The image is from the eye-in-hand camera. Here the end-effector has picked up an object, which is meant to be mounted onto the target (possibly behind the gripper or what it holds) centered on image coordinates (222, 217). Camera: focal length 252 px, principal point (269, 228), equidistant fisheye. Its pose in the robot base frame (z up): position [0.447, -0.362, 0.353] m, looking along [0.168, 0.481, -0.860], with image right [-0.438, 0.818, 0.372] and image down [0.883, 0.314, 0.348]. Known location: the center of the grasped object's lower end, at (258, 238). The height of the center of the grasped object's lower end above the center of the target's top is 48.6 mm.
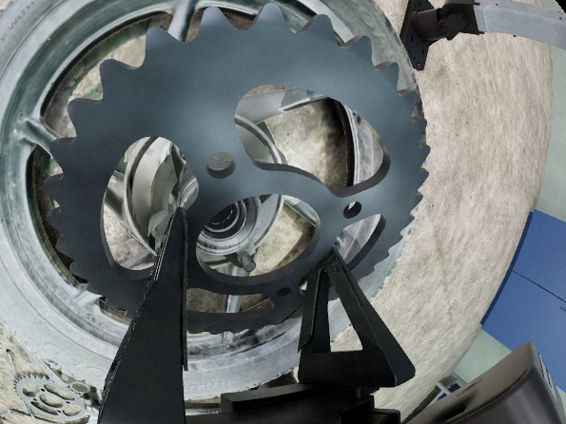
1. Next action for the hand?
Swing the object's back end 6° right and 21° up in the image, pivoting on its leading end. Shift the object 0.72 cm left and 0.44 cm down in the image. Then guide it straight on.
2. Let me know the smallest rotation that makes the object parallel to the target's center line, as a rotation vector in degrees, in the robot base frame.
[5, -21, 0]
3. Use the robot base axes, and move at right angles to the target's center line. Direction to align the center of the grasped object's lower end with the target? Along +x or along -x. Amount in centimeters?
0.73 cm +x
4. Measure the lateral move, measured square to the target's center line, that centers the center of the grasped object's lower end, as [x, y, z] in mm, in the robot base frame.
[7.3, -4.3, 0.0]
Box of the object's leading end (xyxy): [49, 6, 424, 328]
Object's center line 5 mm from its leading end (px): (260, 245)
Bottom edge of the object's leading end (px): (250, 325)
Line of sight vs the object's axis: 47°
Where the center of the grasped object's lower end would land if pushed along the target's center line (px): (233, 209)
